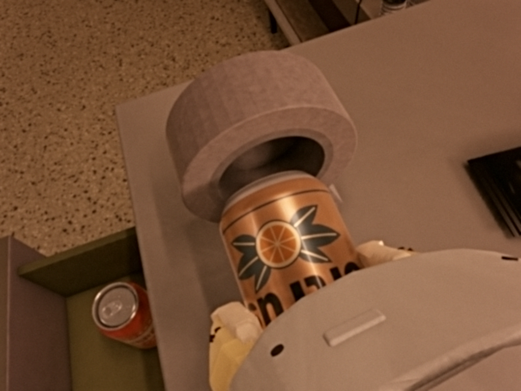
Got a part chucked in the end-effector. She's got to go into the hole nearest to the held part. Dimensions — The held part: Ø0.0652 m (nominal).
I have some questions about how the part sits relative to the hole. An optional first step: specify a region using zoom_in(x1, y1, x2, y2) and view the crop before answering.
zoom_in(180, 90, 410, 320)
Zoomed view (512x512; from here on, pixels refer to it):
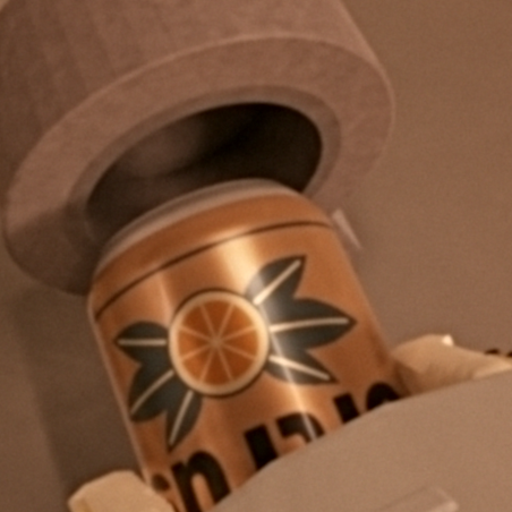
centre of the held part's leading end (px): (193, 231)
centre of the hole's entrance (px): (206, 190)
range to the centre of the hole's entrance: 22.4 cm
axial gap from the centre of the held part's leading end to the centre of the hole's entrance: 9.3 mm
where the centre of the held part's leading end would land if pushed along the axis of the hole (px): (182, 202)
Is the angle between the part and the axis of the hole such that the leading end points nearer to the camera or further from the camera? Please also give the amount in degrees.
nearer, 10°
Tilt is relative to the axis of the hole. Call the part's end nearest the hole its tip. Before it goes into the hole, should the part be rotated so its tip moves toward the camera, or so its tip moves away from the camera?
It should be rotated so its tip moves away from the camera.
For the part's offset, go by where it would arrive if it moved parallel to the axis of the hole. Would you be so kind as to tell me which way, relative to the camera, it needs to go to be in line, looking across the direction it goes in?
Toward the camera
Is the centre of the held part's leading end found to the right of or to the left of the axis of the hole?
left
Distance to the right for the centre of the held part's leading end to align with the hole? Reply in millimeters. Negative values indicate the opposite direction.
+7.1
